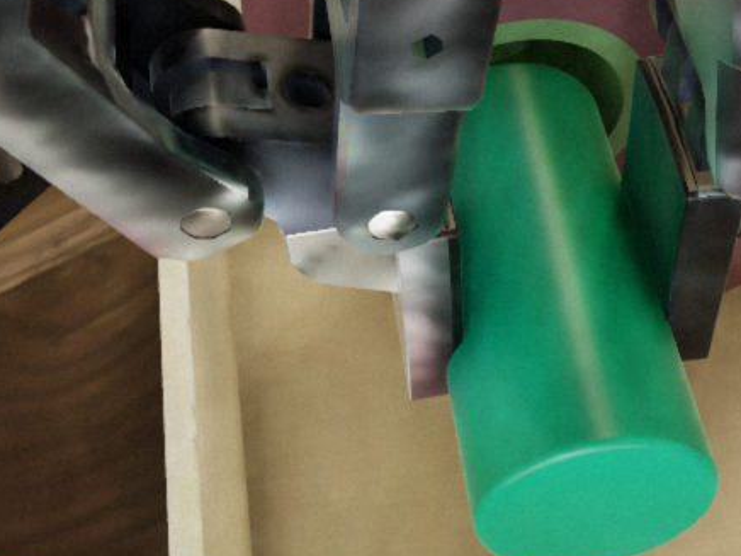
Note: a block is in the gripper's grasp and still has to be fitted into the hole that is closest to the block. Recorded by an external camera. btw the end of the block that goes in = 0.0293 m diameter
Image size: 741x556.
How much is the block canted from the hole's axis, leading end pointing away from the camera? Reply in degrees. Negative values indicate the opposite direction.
4

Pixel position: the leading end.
[500, 131]

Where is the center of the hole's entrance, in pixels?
[510, 120]

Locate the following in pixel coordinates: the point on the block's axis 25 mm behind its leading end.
[538, 264]

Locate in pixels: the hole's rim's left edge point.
[400, 150]

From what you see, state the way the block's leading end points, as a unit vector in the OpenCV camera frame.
[-0.10, -0.70, 0.71]

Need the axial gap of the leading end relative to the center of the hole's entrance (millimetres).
1.6

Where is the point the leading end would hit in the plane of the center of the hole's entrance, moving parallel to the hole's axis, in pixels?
[498, 123]
